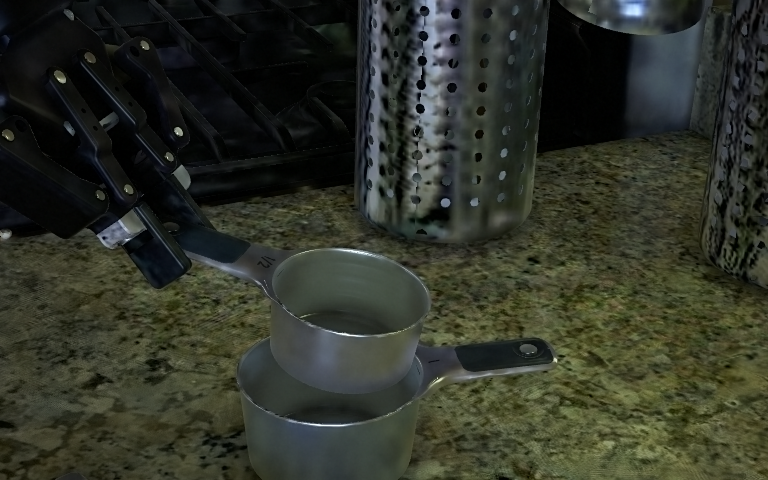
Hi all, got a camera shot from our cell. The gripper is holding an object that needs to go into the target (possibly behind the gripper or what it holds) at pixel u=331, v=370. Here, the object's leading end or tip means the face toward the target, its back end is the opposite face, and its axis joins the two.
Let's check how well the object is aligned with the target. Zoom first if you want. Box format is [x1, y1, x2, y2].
[210, 90, 600, 480]
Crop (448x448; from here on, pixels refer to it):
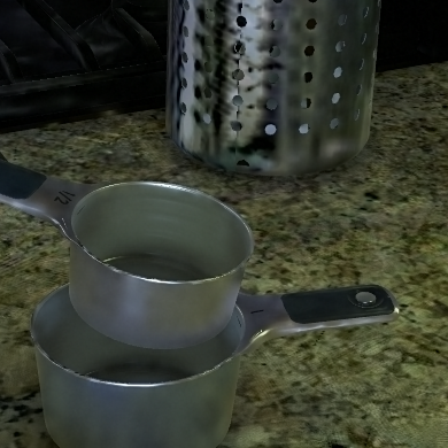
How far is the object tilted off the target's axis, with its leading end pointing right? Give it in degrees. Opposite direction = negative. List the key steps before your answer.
Leading end at (150, 301)
30 mm back along its center line: (160, 239)
If it were straight, that would be at (151, 236)
The difference has a component of 9.1 px right
At about 2.56 px/mm, that's 9.1 / 2.56 = 3.6 mm
Its back end leans asin(3.6 / 30) = 7° that way, so its leading end points left
Final answer: -7
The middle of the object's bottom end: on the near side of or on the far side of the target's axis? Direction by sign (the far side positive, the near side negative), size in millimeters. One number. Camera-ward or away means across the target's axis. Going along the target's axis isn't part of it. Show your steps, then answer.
Leading end at (150, 301), target at (139, 322)
Gap along the axis ≈ 7.0 mm
Pushed straight in, it lands at (150, 316)
Its miss has a component of 6.3 px to the far side
Scale that way ≈ 1.33 px/mm
Offset = 6.3 / 1.33 = 4.7 mm
Final answer: 4.7
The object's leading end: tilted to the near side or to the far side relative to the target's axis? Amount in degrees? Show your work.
Leading end at (150, 301)
30 mm back along its center line: (160, 239)
If it were straight, that would be at (151, 236)
The difference has a component of 2.2 px to the near side
At about 1.24 px/mm, that's 2.2 / 1.24 = 1.8 mm
Its back end leans asin(1.8 / 30) = 3° that way, so its leading end points to the far side
Final answer: 3° to the far side
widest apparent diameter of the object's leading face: 163 px
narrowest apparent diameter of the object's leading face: 93 px
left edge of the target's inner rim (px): (33, 321)
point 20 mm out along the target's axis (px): (139, 279)
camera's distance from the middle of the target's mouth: 59.5 cm
